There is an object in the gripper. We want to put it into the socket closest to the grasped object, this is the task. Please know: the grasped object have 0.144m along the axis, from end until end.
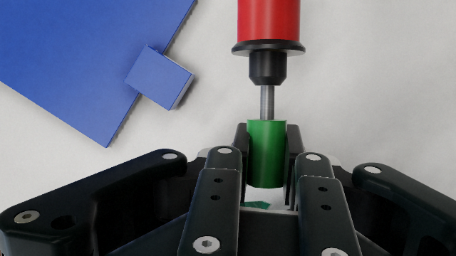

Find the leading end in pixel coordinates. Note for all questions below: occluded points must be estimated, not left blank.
(266,184)
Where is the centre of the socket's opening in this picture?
(246,208)
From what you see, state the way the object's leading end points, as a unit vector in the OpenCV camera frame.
[-0.01, 1.00, 0.08]
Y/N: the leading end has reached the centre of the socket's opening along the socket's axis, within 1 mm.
No
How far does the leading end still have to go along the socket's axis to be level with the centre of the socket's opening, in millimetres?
10.5 mm
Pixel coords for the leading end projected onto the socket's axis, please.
(242,185)
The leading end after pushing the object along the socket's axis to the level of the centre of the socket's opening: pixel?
(269,207)
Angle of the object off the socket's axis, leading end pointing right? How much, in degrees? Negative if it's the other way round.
-9
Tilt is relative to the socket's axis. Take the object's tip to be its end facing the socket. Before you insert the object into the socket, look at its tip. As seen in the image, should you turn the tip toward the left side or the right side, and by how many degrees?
The right side, 9 degrees
